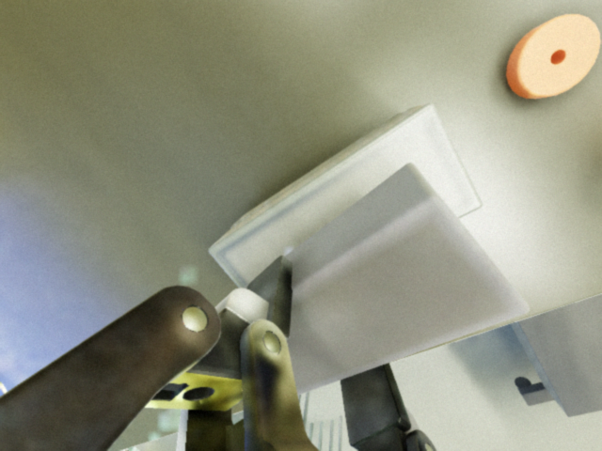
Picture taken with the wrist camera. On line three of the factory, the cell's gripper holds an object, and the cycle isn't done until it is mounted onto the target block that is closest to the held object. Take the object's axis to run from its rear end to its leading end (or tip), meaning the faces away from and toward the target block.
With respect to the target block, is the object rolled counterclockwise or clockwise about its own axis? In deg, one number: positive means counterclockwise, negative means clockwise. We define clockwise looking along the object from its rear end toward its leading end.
9

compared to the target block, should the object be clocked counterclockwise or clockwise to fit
clockwise

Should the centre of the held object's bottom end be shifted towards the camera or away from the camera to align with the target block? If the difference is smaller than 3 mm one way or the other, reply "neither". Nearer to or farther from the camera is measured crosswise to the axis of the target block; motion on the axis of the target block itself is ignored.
Towards

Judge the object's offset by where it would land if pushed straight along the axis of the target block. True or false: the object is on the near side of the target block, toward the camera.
False

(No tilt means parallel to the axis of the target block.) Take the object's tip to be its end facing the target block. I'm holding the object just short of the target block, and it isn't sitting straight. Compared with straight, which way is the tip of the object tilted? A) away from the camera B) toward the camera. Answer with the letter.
B

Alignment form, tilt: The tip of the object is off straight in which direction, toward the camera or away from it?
The tip is off straight by 10° toward the camera.

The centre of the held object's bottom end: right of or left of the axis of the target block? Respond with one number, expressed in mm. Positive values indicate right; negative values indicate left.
-0.1

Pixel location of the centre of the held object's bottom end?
[323, 287]

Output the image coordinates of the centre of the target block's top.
[329, 231]

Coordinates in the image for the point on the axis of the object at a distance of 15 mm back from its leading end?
[320, 312]

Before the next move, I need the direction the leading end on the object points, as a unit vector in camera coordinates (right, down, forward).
[0.15, -0.51, 0.85]

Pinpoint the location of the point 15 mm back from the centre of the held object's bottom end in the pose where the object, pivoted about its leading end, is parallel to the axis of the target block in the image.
[321, 308]

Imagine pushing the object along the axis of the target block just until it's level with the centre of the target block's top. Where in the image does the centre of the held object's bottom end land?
[324, 275]
